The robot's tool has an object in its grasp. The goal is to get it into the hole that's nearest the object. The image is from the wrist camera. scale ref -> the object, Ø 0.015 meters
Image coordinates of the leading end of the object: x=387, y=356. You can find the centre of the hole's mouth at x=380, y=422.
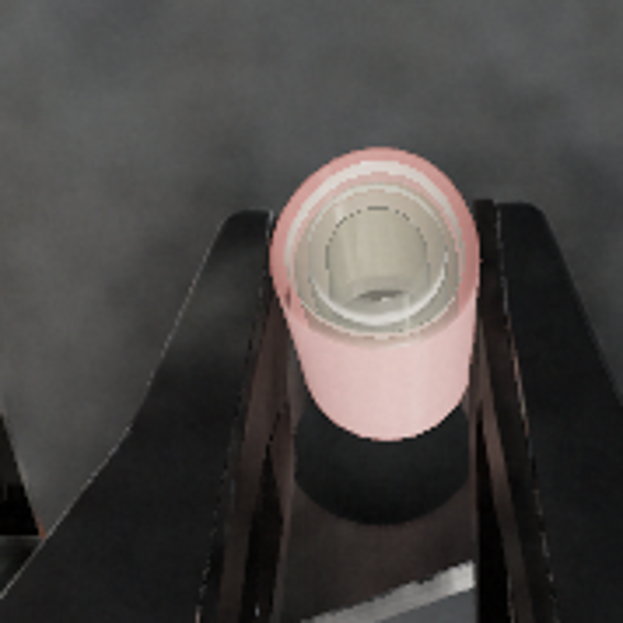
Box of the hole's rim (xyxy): [277, 321, 483, 524]
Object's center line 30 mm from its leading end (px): x=377, y=267
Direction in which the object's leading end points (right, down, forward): [0.06, 0.28, 0.96]
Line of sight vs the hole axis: 9 degrees
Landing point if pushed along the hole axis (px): x=387, y=359
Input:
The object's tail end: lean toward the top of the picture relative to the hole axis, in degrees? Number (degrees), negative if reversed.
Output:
1
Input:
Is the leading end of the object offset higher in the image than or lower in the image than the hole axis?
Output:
Higher
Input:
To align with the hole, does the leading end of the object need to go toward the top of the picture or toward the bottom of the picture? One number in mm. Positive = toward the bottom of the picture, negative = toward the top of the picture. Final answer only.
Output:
5.6
